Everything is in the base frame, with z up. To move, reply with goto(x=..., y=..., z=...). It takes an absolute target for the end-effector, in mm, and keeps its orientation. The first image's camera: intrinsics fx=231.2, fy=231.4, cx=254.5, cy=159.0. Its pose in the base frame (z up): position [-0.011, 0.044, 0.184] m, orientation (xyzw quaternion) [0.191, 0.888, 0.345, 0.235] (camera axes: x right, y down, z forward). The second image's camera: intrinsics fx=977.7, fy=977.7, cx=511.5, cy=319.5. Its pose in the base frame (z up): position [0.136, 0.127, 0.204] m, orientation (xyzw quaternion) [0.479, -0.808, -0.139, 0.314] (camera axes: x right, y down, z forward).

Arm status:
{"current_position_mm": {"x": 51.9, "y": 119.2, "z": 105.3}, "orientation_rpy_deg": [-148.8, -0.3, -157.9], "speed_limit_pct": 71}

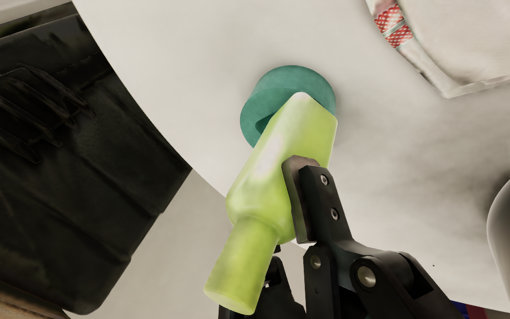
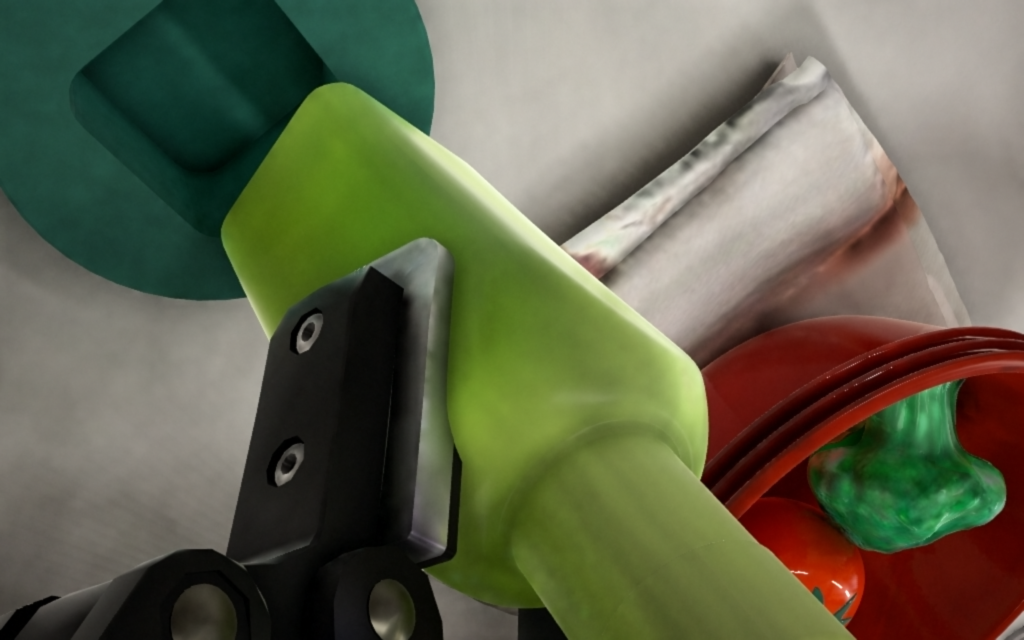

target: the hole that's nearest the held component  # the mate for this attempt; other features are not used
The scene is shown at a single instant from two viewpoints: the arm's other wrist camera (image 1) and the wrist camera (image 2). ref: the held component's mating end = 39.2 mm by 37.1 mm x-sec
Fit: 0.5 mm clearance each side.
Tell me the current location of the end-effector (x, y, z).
{"x": 51.9, "y": 119.2, "z": 105.3}

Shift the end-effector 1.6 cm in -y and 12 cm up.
goto(x=51.9, y=103.2, z=225.3)

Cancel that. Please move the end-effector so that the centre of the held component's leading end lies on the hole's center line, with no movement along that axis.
goto(x=74.6, y=130.1, z=105.3)
